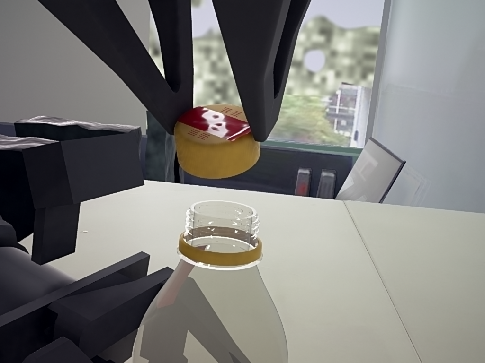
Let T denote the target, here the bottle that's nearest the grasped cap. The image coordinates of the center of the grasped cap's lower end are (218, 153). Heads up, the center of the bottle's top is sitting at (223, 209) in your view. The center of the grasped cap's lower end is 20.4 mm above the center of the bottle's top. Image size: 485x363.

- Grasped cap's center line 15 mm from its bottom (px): (214, 117)
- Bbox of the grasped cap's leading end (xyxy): [177, 131, 260, 178]
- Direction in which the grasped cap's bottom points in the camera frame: [0.06, 0.79, 0.61]
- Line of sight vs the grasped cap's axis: 56 degrees
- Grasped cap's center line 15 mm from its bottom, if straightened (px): (221, 112)
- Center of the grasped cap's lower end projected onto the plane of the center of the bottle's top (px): (215, 207)
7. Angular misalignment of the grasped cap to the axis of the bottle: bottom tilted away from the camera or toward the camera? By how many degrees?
Away, 25 degrees
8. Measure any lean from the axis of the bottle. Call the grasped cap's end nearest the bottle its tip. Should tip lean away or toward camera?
toward
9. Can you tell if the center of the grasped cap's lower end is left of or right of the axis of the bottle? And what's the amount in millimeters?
Left, 3 mm
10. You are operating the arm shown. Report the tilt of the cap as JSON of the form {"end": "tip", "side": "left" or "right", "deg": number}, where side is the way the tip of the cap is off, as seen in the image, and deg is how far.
{"end": "tip", "side": "right", "deg": 8}
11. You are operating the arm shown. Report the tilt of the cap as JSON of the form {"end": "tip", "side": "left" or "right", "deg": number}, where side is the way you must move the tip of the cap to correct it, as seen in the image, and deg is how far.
{"end": "tip", "side": "left", "deg": 8}
